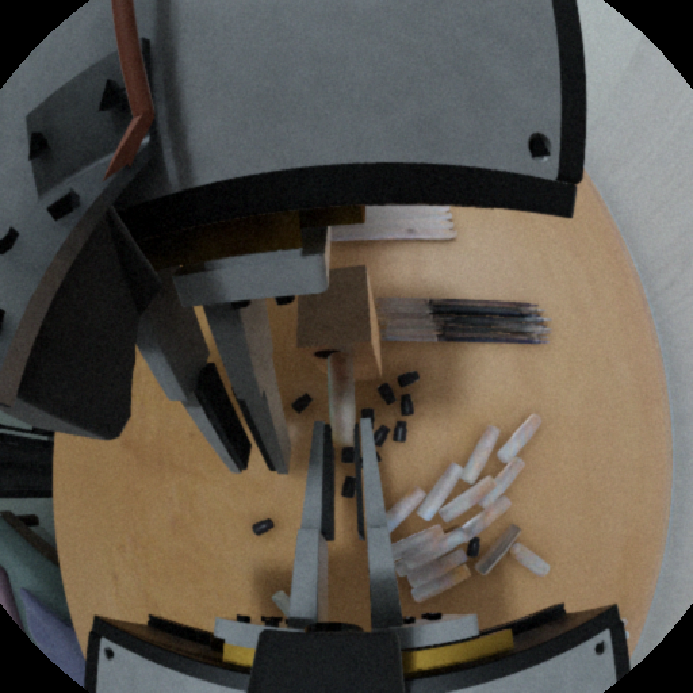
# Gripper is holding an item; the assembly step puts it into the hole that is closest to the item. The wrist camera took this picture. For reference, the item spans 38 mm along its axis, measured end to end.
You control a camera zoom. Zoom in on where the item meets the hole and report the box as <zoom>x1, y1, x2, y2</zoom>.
<zoom>280, 330, 420, 470</zoom>
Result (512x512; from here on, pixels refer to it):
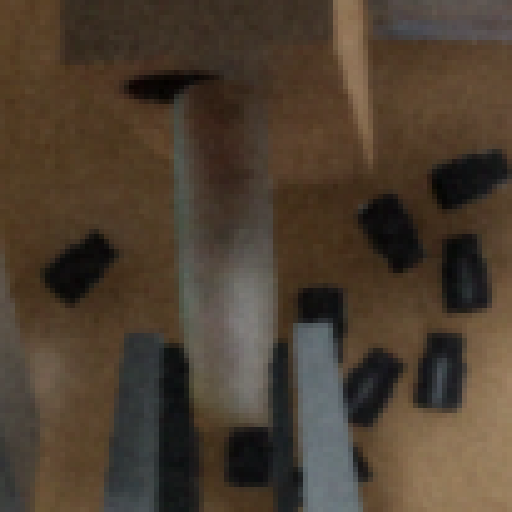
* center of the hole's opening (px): [176, 88]
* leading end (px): [219, 89]
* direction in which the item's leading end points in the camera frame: [-0.04, -0.96, 0.29]
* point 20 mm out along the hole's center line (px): [179, 259]
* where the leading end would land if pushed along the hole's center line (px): [219, 80]
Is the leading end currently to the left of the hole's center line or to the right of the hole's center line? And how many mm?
right, 5 mm
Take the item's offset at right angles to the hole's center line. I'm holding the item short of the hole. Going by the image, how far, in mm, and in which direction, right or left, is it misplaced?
5 mm, right
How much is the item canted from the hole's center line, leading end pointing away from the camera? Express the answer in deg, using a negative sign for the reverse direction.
-1.2
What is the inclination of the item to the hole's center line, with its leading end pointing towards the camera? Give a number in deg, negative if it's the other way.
1.2
